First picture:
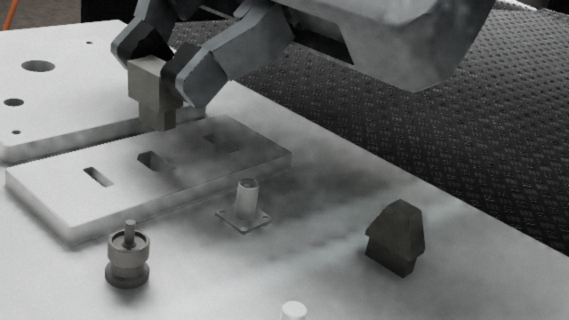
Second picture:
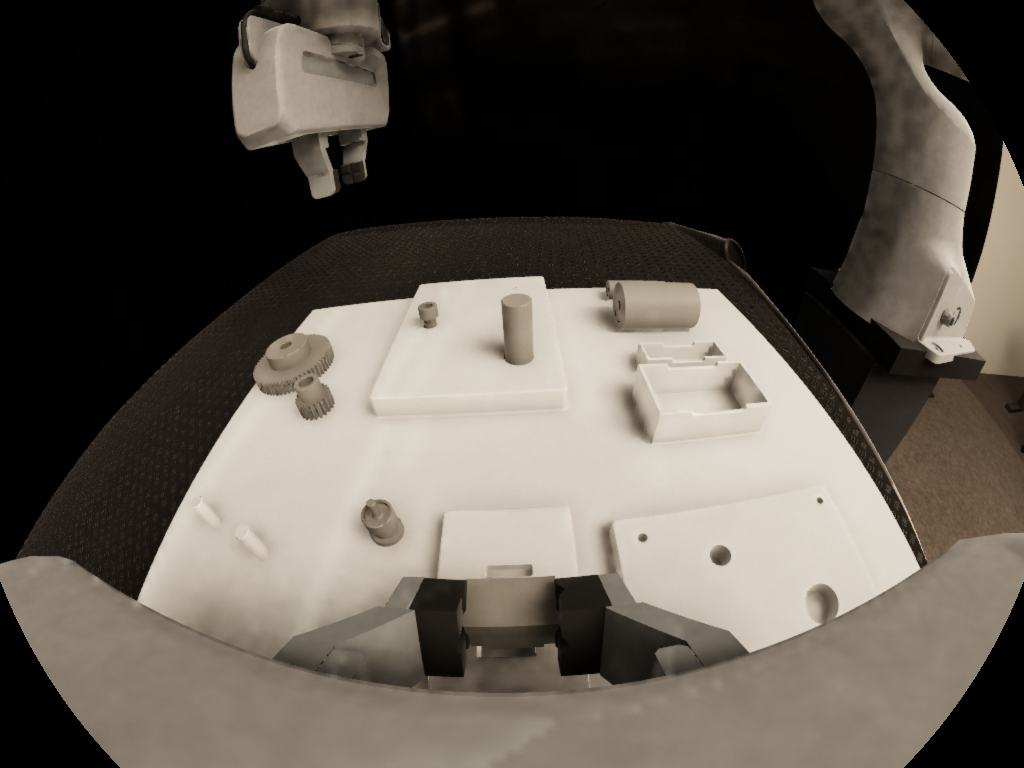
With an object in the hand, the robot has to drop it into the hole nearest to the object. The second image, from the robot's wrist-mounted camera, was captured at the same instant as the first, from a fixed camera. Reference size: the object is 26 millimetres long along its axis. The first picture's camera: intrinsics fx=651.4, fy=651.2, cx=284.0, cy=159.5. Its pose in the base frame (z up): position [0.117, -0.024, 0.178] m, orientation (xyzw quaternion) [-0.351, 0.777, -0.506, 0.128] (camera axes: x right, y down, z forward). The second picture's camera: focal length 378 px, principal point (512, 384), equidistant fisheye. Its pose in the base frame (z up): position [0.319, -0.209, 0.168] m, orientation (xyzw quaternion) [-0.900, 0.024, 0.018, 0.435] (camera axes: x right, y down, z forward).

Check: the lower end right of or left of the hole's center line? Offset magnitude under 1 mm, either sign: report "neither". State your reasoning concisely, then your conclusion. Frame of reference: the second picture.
Lower end at (513, 635), hole at (506, 642)
Gap along the axis ≈ 16.9 mm
Pushed straight in, it lands at (515, 646)
Its miss has a component of 9.7 px right
Scale that way ≈ 3.16 px/mm
Offset = 9.7 / 3.16 = 3.1 mm
Answer: Right

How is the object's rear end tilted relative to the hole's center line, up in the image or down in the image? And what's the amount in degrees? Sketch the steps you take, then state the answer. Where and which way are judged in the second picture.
Lower end at (513, 635)
20 mm back along its center line: (511, 610)
If it were straight, that would be at (508, 616)
The difference has a component of 5.7 px up in the image
At about 3.86 px/mm, that's 5.7 / 3.86 = 1.5 mm
Its rear end leans asin(1.5 / 20) = 4° that way, so its lower end points down in the image
Answer: 4 deg up

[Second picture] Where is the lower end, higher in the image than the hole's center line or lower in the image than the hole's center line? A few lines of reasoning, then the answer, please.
Lower end at (513, 635), hole at (506, 642)
Gap along the axis ≈ 16.9 mm
Pushed straight in, it lands at (515, 646)
Its miss has a component of 3.9 px down in the image
Scale that way ≈ 2.86 px/mm
Offset = 3.9 / 2.86 = 1.4 mm
Answer: Lower

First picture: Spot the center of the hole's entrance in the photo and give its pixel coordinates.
(154, 162)

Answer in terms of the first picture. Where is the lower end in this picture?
(155, 123)

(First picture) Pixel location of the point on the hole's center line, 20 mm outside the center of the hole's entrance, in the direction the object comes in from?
(158, 119)

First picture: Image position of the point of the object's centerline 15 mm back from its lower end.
(155, 90)

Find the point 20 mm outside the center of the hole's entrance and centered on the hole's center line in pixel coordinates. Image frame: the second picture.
(501, 628)

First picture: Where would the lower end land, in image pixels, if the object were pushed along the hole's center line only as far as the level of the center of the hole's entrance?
(153, 158)

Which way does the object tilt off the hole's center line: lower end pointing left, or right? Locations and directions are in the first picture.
Right

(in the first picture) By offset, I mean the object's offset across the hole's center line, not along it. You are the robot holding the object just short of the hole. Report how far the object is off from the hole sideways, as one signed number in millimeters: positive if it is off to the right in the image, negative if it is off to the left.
-0.8 mm

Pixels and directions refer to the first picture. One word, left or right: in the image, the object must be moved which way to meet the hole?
right
